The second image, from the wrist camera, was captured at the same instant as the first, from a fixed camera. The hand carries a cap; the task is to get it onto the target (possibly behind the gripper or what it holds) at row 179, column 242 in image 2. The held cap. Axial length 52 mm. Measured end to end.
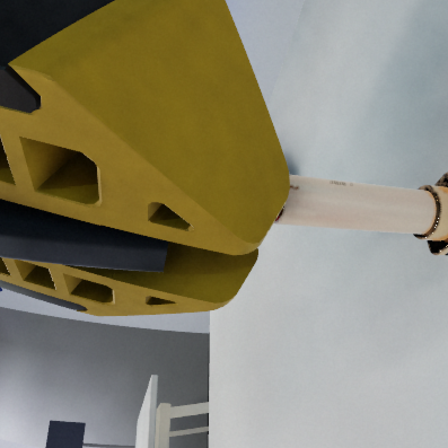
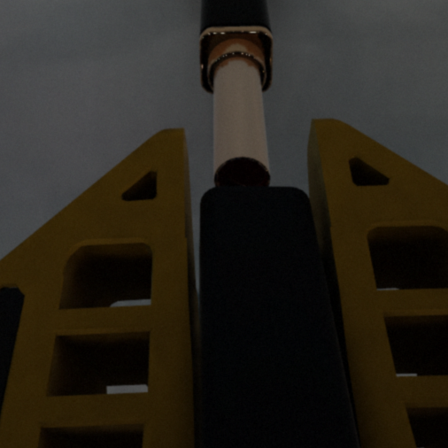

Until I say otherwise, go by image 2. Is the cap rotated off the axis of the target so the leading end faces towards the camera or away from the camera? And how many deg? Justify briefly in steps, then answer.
Leading end at (253, 230)
30 mm back along its center line: (270, 410)
If it were straight, that would be at (265, 419)
The difference has a component of 7.7 px towards the camera
At about 6.13 px/mm, that's 7.7 / 6.13 = 1.3 mm
Its tail end leans asin(1.3 / 30) = 2° that way, so its leading end points away from the camera
Answer: 2° away
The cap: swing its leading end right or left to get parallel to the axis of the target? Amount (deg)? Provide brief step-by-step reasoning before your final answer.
Leading end at (253, 230)
30 mm back along its center line: (270, 410)
If it were straight, that would be at (265, 419)
The difference has a component of 5.6 px right
At about 9.54 px/mm, that's 5.6 / 9.54 = 0.6 mm
Its tail end leans asin(0.6 / 30) = 1° that way, so its leading end points left
Answer: 1° right
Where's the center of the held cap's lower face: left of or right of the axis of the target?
right
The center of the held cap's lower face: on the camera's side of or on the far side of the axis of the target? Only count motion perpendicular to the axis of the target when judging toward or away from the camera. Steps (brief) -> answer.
Image 2: leading end at (253, 230), target at (242, 179)
Image 1: leading end at (166, 220), target at (276, 198)
Let g be the gap along the axis, d the offset away from image 2's camera, and s the offset to the right in image 2
s ≈ 1.3 mm
In image 2 it looks 7.0 mm out along the axis: 0.61 g + 0.79 d - 0.01 s = 7.0
In image 1 it looks 17.7 mm out along the axis: 0.95 g + 0.19 d + 0.24 s = 17.7
Solving: g = 19.5 mm, d = -6.2 mm
Answer: camera's side
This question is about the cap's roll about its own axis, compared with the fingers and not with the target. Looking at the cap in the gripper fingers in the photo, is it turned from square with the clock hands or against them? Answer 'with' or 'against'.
with
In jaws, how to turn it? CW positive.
-4°
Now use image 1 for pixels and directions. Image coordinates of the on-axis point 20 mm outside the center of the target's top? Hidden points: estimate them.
(166, 186)
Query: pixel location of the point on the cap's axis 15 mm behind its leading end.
(77, 213)
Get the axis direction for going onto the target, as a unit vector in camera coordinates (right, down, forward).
[0.99, 0.12, 0.09]
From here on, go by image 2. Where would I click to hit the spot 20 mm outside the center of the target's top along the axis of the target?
(246, 266)
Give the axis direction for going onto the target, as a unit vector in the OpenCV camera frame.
[0.04, -0.52, 0.85]
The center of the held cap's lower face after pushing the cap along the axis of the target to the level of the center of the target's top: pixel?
(248, 148)
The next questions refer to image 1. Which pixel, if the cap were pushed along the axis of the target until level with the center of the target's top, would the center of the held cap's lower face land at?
(277, 231)
